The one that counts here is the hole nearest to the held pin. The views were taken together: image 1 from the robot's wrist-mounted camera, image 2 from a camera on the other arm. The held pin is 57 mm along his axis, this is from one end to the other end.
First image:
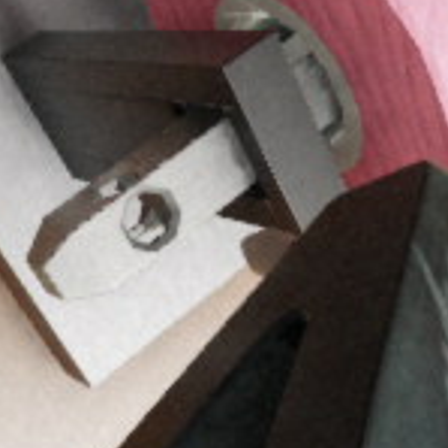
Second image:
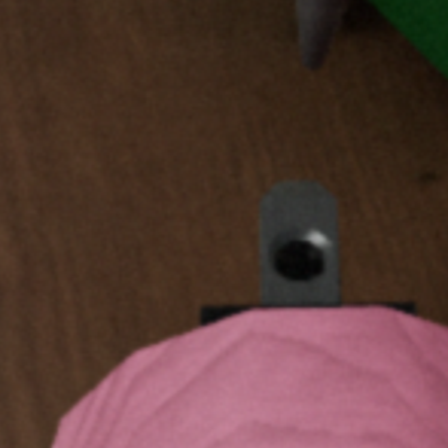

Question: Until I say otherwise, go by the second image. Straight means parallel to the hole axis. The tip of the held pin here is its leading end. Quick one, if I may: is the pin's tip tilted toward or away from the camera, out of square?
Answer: Toward
